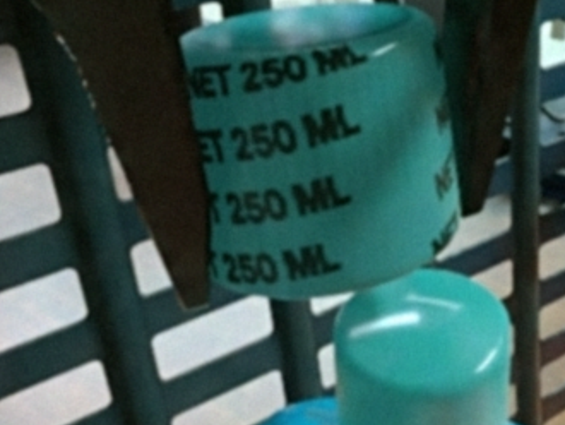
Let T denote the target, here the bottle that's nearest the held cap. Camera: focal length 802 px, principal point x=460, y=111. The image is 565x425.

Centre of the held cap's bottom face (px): x=333, y=238
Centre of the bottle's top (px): x=421, y=320
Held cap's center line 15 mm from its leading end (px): x=318, y=129
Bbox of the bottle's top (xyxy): [332, 265, 510, 388]
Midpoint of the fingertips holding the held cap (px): x=327, y=229
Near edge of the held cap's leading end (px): x=326, y=306
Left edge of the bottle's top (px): x=332, y=327
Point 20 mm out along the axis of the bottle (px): x=420, y=197
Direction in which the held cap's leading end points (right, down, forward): [0.07, 0.95, 0.31]
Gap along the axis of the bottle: 13.1 mm
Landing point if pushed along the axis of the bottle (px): x=338, y=316
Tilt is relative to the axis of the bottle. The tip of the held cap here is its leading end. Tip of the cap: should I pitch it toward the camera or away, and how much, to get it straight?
Away, 10°
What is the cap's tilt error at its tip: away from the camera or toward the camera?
The tip is off by 10° toward the camera.
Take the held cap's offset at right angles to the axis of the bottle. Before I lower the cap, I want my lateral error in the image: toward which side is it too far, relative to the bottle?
The left.
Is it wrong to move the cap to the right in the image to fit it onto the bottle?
No
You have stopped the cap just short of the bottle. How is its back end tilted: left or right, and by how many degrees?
Left, 4°
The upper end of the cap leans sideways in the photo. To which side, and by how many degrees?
Left, 4°
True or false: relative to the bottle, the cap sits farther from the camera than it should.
True
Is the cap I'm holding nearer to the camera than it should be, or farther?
It's farther than it should be.
